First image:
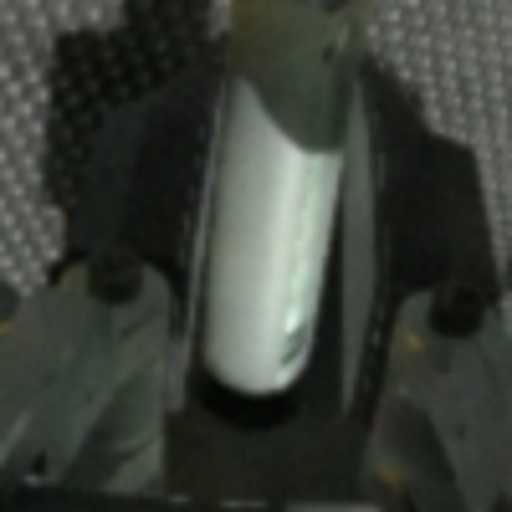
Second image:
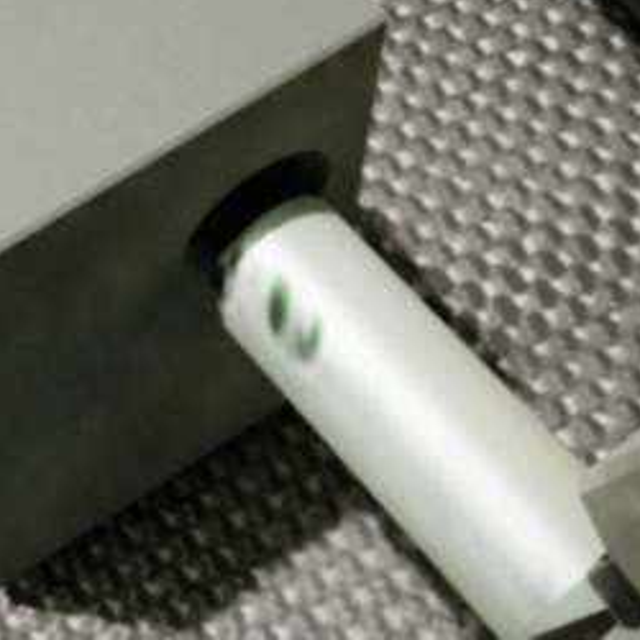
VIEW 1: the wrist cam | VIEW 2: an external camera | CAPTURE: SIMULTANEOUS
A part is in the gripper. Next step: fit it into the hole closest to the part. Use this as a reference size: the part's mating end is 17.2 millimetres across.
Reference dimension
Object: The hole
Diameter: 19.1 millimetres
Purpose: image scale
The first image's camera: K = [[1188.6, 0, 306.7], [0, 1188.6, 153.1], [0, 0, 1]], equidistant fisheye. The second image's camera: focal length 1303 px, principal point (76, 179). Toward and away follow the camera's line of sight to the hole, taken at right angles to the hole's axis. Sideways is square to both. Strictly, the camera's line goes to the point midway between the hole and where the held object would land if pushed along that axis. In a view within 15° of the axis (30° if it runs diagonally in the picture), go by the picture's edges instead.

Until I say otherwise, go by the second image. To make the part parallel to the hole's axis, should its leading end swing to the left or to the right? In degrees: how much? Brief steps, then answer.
Leading end at (260, 248)
30 mm back along its center line: (457, 460)
If it were straight, that would be at (437, 474)
The difference has a component of 23.8 px to the right
At about 10.12 px/mm, that's 23.8 / 10.12 = 2.4 mm
Its back end leans asin(2.4 / 30) = 5° that way, so its leading end points to the left
=> 5° right
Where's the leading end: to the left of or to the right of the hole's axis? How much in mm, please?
2.2 mm left
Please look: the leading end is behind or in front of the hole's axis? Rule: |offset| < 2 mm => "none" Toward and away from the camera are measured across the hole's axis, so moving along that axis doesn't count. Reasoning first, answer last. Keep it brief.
The second image: leading end at (260, 248), hole at (258, 213)
The first image: leading end at (254, 354), hole at (250, 383)
Let g be the gap along the axis, d the offset away from the second image's camera, and s the offset to the right in the second image
s ≈ -2.2 mm
In the second image it looks 3.1 mm out along the axis: 0.93 g + 0.37 d = 3.1
In the first image it looks -0.6 mm across the axis (right is positive): -0.55 d - 0.84 s = -0.6
Solving: g = 1.6 mm, d = 4.5 mm
=> behind
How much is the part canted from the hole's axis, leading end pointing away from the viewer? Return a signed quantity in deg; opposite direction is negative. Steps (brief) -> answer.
If it were straight, the part would be seen about 70° from end-on
It's seen about 72° from end-on
Its back end leans 72 - 70 = 2° away from the viewer, so its leading end points toward the viewer
=> -2
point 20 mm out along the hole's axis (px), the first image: (273, 300)
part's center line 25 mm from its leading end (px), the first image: (268, 243)
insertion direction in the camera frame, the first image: [-0.21, 0.76, 0.62]
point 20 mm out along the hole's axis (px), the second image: (375, 360)
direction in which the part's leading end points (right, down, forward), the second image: [-0.59, -0.68, 0.43]
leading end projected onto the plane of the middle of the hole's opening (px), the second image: (251, 237)
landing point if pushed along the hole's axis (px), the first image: (252, 360)
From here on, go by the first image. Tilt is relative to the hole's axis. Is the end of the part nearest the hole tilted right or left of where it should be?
right
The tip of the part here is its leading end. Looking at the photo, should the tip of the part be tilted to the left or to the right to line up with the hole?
To the left.
